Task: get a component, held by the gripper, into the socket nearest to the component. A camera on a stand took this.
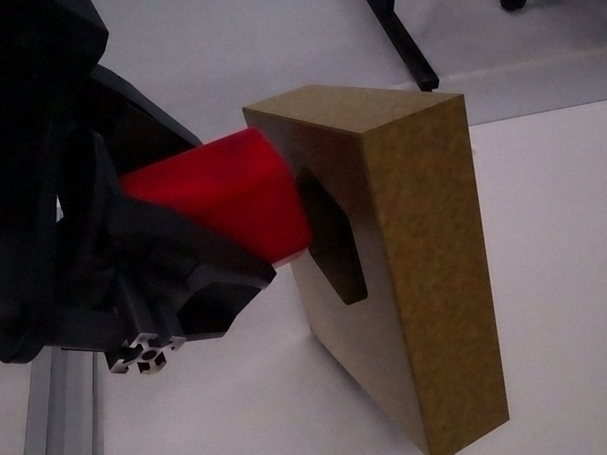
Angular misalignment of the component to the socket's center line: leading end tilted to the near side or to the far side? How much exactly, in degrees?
near side, 1 degree
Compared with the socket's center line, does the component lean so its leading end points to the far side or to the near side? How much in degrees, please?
near side, 1 degree
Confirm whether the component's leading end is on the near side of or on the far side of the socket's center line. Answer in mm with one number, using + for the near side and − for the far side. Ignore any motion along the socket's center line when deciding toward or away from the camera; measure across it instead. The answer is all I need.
-3.1
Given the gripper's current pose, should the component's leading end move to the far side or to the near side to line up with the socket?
near side
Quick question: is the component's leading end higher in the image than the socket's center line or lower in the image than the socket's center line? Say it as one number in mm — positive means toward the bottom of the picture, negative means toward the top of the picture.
-18.0
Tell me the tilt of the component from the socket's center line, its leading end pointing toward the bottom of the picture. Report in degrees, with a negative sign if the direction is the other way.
-1
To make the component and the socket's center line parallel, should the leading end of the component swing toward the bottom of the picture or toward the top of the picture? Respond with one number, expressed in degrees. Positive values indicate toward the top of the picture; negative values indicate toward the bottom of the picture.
-1
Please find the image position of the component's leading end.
(281, 192)
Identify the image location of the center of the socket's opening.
(326, 238)
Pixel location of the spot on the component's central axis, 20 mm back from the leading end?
(219, 218)
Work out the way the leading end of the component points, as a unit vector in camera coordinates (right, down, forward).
[0.88, -0.40, 0.26]
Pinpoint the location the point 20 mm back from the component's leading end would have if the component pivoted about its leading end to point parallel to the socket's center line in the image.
(219, 217)
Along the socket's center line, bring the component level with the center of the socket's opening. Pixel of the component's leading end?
(300, 184)
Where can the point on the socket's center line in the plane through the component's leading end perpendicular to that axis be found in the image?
(307, 246)
